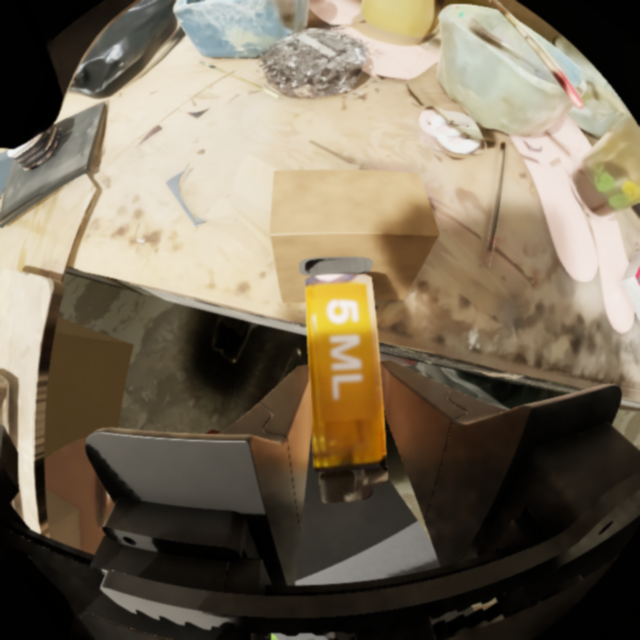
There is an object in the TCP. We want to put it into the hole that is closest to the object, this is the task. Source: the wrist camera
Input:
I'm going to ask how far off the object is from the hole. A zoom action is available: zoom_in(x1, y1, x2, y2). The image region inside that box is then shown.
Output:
zoom_in(160, 200, 540, 580)
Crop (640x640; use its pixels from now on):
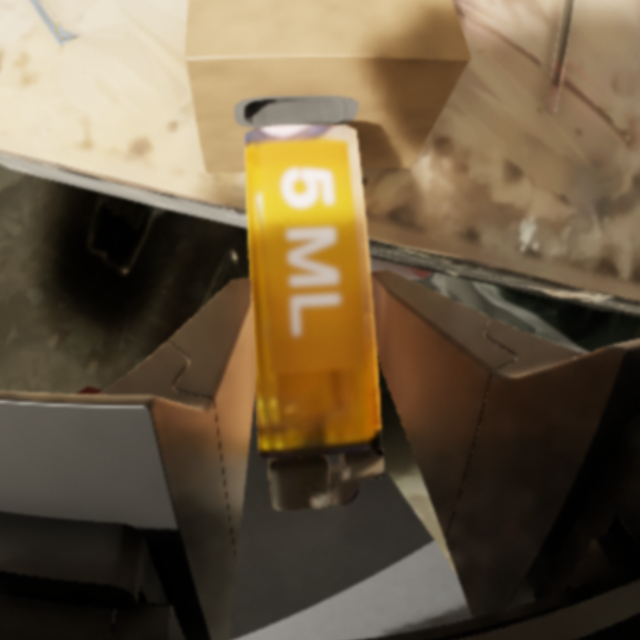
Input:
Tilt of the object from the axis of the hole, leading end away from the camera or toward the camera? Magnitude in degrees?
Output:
Toward, 8°
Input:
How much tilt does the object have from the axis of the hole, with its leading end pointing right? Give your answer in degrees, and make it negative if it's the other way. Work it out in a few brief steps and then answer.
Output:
Leading end at [300, 133]
50 mm back along its center line: [315, 353]
If it were straight, that would be at [316, 351]
The difference has a component of 1.6 px left
At about 4.87 px/mm, that's 1.6 / 4.87 = 0.3 mm
Its rear end leans asin(0.3 / 50) = 0° that way
So: 0
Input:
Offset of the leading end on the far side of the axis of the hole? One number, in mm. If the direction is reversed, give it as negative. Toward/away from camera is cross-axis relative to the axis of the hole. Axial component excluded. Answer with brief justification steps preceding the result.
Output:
Leading end at [300, 133], hole at [296, 112]
Gap along the axis ≈ 13.2 mm
Pushed straight in, it lands at [296, 87]
Its miss has a component of 25.0 px toward the camera
Scale that way ≈ 2.21 px/mm
Offset = 25.0 / 2.21 = 11.3 mm
So: -11.3
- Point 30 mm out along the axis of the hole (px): [305, 218]
